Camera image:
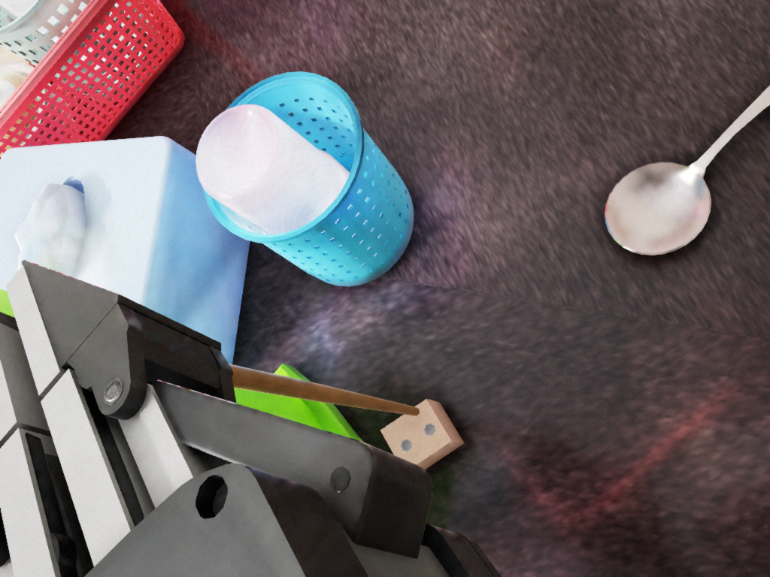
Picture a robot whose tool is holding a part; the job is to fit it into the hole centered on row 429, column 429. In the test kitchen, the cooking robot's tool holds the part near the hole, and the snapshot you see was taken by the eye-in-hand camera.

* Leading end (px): (415, 411)
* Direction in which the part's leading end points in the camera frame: [0.37, 0.22, 0.90]
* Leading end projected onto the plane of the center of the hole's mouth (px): (430, 415)
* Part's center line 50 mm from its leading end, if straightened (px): (378, 402)
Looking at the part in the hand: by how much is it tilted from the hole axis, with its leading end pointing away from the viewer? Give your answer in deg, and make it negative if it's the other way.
0
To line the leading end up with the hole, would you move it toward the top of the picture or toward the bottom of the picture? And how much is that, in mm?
Down, 7 mm
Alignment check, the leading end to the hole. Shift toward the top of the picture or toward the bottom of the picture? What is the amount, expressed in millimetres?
Down, 7 mm
